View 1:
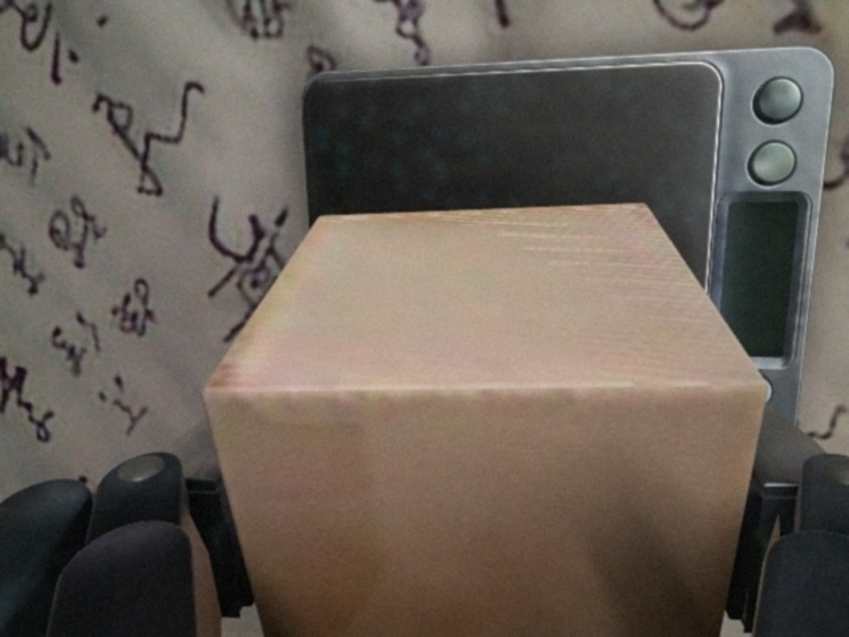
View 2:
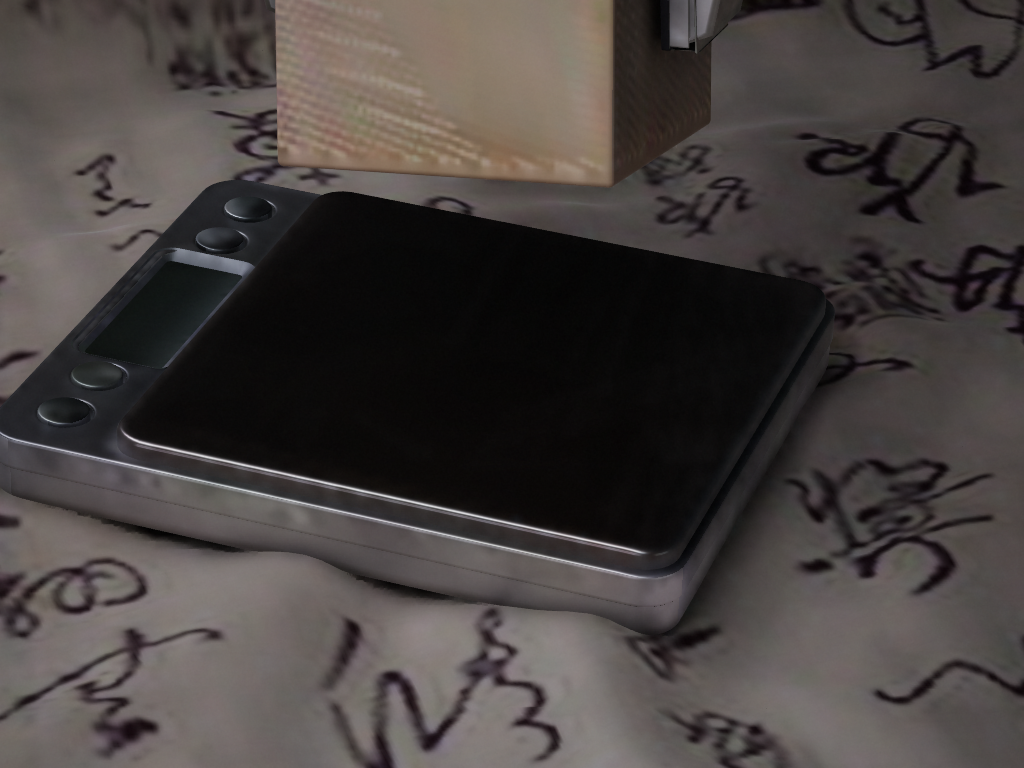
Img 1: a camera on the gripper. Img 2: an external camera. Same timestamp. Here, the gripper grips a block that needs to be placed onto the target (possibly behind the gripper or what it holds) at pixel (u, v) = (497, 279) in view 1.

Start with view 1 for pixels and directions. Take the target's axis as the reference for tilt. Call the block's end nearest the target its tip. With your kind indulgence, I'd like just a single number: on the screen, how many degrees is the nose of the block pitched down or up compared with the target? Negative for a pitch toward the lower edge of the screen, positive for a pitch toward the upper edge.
+13°
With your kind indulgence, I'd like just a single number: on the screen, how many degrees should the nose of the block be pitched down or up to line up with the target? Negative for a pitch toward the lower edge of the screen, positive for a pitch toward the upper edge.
-13°
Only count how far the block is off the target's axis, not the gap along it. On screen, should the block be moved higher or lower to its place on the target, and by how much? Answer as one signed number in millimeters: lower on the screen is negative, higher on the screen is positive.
+7.2 mm
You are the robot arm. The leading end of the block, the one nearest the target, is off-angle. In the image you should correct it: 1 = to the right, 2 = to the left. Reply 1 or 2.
1
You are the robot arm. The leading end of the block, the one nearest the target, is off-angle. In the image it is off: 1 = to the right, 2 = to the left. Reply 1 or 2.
2
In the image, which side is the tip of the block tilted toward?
Left
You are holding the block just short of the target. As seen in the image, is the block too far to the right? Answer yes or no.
Yes
